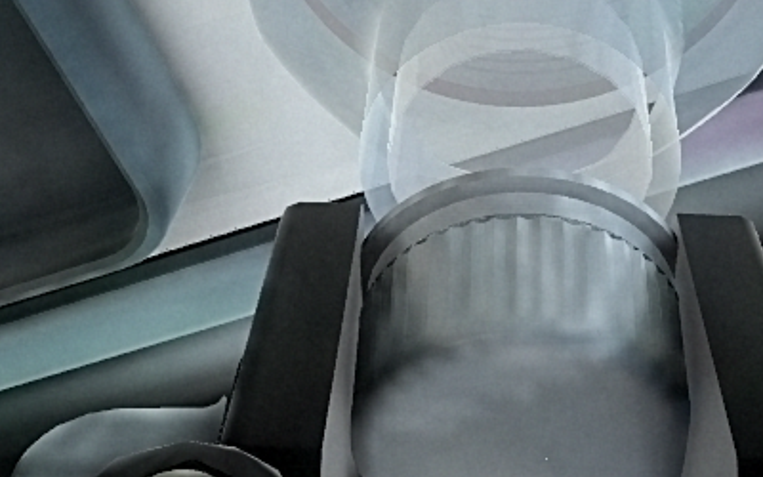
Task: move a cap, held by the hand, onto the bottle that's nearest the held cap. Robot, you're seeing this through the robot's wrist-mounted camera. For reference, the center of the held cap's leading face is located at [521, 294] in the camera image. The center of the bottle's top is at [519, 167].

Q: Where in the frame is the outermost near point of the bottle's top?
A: [520, 48]
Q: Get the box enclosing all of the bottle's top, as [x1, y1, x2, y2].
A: [387, 49, 652, 274]
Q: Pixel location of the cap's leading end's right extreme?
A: [692, 293]
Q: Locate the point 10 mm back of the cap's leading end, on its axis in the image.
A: [521, 387]
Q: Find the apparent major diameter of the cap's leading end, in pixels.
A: 343
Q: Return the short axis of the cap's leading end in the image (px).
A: 243
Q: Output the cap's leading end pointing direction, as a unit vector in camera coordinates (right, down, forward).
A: [0.00, -0.71, 0.70]
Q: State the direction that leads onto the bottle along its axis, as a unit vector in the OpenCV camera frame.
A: [0.02, -0.61, 0.79]
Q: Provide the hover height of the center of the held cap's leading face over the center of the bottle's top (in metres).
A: 0.011
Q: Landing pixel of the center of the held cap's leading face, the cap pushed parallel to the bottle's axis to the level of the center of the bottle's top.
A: [521, 214]
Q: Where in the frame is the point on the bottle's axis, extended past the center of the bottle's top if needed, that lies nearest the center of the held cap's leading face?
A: [518, 245]
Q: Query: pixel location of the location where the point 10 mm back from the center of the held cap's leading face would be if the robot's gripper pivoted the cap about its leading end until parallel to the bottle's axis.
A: [520, 374]
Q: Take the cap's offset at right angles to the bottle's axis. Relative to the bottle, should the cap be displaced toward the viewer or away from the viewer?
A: Toward the viewer
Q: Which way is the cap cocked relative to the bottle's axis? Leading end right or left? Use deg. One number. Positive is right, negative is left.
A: -1
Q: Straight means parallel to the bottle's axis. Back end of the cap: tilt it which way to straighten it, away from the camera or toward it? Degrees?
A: Toward the camera, 8°
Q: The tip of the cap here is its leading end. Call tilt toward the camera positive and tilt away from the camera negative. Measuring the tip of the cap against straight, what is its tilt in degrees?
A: +8°
